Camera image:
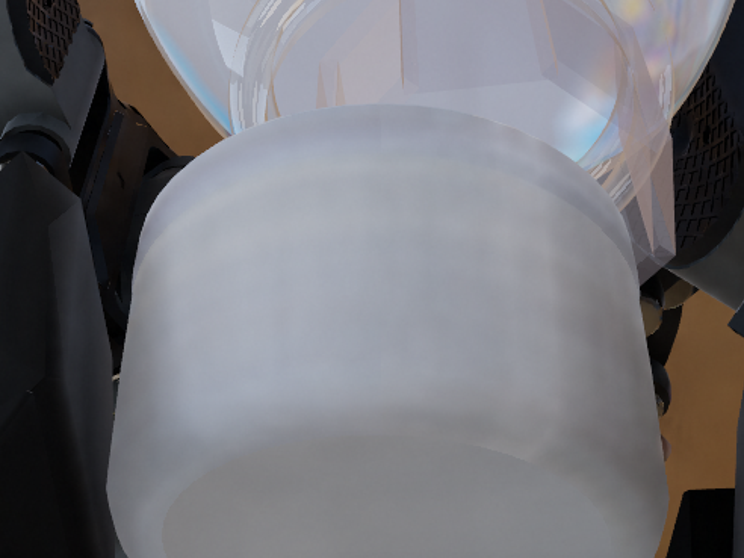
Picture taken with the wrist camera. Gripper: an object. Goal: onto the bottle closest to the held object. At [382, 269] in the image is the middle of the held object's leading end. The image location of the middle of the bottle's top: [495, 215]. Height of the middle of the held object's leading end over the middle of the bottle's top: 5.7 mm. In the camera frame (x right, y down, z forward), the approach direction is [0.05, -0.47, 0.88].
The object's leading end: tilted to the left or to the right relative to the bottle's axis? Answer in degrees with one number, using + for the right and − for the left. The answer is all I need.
1

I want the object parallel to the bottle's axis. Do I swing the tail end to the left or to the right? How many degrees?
right, 1°

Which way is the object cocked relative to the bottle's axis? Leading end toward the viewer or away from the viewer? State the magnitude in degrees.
toward, 12°

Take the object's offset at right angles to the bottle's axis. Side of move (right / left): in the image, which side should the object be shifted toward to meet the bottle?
Right

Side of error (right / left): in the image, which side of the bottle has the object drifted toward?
Left

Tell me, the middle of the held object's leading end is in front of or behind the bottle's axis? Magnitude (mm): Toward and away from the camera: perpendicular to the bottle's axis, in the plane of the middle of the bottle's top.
in front, 1 mm

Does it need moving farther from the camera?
Yes.

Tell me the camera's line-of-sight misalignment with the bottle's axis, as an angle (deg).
39°

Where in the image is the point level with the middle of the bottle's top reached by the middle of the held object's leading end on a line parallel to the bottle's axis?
[382, 210]

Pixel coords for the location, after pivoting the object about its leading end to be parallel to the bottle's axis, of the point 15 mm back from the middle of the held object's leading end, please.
[383, 468]
